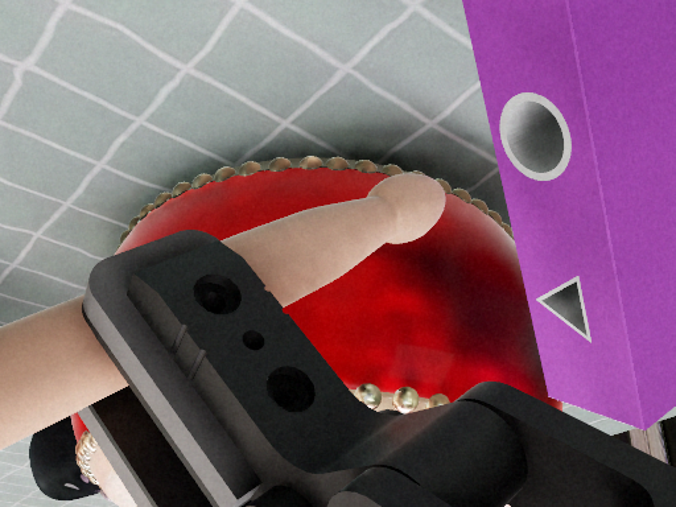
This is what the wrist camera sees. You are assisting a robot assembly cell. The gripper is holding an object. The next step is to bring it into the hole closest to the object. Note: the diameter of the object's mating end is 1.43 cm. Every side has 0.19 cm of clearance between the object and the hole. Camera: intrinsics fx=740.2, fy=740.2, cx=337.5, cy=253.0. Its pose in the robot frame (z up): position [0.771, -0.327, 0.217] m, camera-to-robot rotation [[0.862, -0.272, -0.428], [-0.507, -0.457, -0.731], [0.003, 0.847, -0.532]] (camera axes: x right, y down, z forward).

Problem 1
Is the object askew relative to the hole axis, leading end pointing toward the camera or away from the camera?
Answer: away
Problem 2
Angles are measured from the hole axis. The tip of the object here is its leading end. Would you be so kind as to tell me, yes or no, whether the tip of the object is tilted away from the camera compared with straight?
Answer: Yes
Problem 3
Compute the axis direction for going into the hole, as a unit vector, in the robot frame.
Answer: [0.60, -0.57, -0.56]
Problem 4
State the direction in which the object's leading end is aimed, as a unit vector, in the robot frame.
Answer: [0.39, -0.68, -0.62]
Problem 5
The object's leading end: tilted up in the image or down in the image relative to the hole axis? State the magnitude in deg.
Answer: down, 0.7 deg
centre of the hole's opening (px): (533, 137)
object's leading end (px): (434, 194)
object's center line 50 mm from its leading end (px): (266, 268)
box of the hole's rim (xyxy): [505, 100, 563, 172]
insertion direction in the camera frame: [0.80, -0.38, 0.46]
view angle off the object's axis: 40.2 deg
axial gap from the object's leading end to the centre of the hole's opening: 34 mm
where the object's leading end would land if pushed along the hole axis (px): (537, 146)
